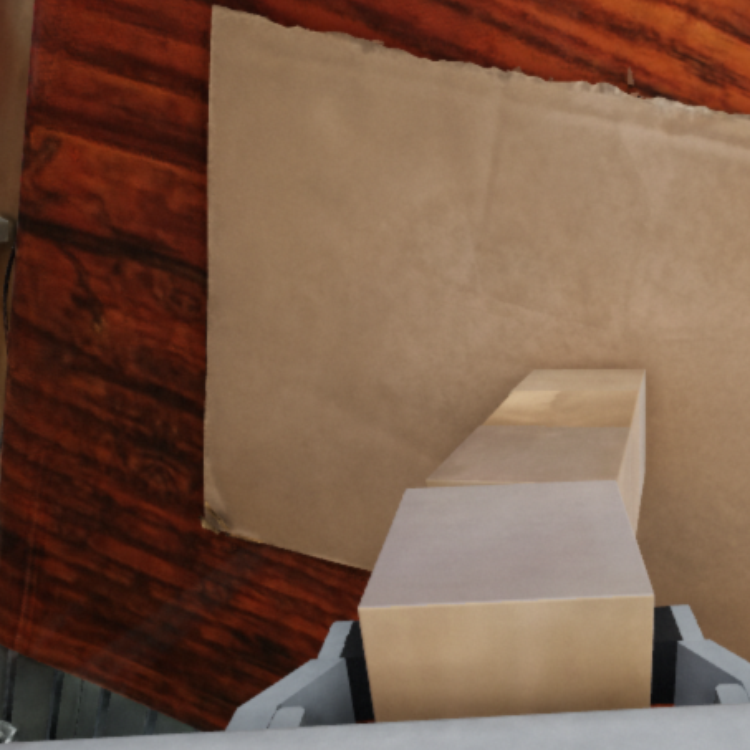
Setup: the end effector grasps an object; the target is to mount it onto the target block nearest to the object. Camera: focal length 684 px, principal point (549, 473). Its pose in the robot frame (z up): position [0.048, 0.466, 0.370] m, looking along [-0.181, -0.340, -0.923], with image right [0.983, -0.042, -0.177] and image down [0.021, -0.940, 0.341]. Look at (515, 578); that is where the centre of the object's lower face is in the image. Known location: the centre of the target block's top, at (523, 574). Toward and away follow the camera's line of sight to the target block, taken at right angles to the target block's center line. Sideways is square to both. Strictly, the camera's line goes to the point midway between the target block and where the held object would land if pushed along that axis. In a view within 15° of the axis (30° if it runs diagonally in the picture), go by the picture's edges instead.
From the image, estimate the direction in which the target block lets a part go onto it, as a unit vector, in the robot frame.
[0.00, 0.00, -1.00]

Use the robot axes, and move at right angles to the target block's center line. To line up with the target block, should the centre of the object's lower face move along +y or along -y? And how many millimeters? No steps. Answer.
-y, 4 mm

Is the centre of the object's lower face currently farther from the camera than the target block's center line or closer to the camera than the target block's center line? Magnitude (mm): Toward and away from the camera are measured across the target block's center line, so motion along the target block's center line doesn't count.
closer, 3 mm

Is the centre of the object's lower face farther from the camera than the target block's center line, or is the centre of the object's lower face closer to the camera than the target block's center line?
closer

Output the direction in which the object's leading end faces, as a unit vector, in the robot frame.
[-0.21, 0.04, -0.98]

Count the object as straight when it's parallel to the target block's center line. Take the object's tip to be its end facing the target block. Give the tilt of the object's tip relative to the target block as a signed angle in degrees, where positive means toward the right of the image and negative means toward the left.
-12°

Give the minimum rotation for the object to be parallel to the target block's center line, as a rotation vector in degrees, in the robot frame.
[-2, -12, 0]

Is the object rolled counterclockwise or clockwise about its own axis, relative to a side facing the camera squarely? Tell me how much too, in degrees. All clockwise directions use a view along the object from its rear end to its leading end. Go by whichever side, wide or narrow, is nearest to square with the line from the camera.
counterclockwise, 4°
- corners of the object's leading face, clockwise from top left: (405, 486), (616, 479), (613, 659), (425, 667)
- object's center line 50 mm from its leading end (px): (513, 693)
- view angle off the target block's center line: 31°
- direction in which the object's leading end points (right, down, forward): [-0.03, -0.38, 0.93]
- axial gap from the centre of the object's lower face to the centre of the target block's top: 9 mm
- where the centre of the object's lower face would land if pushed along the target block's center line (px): (522, 564)
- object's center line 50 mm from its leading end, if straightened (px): (466, 685)
